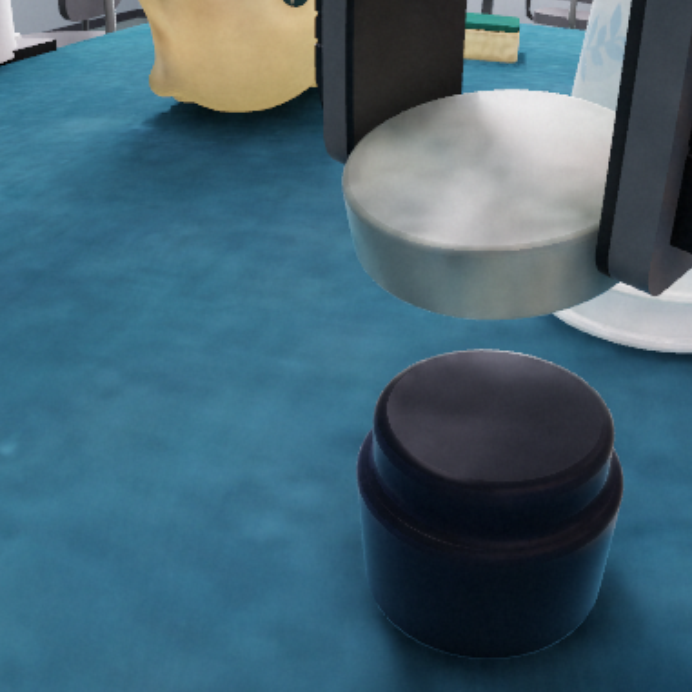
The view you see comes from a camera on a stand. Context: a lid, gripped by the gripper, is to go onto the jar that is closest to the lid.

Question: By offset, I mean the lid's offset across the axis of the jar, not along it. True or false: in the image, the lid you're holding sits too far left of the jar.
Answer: True
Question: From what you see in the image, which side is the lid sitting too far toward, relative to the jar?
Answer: The left
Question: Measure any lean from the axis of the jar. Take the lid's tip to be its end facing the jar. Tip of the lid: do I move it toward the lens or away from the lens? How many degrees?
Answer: Toward the lens, 13.1°
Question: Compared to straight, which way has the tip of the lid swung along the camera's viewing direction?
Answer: Away from the camera
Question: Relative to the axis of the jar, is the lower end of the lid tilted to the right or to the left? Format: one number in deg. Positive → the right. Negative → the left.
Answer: 6.9
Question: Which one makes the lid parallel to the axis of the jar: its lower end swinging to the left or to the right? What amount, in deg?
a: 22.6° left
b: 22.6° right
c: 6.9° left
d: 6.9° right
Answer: c
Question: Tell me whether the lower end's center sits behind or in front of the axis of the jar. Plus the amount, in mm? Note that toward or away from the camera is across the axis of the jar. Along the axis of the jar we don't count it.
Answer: Behind, 6.5 mm
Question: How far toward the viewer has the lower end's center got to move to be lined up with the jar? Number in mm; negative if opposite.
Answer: 6.5
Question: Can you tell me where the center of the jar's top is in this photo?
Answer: (495, 409)
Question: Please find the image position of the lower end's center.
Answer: (502, 221)
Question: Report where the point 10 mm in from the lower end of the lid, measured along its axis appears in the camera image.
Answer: (499, 156)
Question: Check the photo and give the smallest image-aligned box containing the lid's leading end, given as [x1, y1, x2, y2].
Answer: [354, 147, 652, 323]
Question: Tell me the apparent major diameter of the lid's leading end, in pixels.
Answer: 298 px
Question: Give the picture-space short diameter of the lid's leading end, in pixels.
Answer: 175 px
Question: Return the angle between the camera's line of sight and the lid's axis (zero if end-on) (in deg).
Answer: 55.1°
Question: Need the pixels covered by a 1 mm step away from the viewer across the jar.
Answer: 4.2
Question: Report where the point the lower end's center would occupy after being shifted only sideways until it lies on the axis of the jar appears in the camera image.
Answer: (510, 241)
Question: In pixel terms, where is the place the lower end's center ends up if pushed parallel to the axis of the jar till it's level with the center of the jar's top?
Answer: (489, 382)
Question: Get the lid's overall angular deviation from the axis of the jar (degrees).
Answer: 14.8°
